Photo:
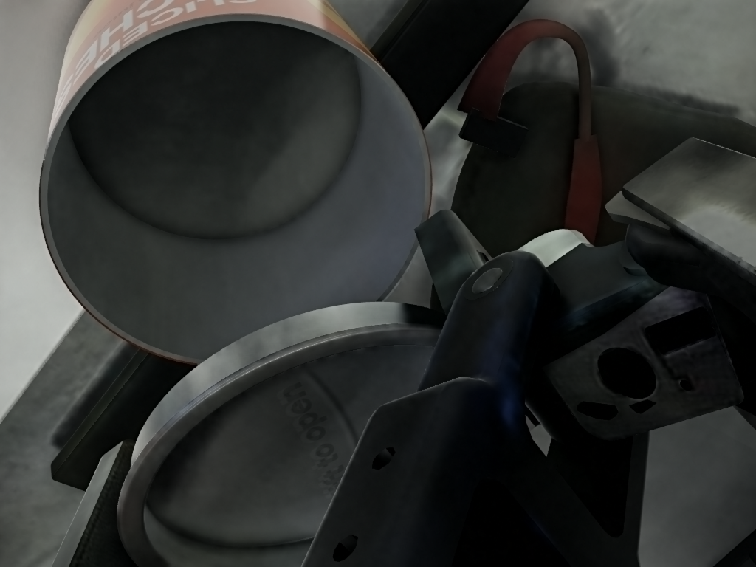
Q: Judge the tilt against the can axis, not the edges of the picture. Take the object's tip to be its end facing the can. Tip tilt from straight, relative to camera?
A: 13° toward the camera.

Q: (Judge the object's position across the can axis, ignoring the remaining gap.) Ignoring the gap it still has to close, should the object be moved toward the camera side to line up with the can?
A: Yes

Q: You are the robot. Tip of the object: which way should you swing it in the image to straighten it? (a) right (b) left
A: a

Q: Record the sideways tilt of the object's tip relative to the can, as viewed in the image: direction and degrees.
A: Left, 4°

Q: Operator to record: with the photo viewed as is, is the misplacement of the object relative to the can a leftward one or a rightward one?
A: Rightward

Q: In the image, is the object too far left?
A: No

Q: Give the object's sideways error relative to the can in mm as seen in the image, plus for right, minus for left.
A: +2.0 mm
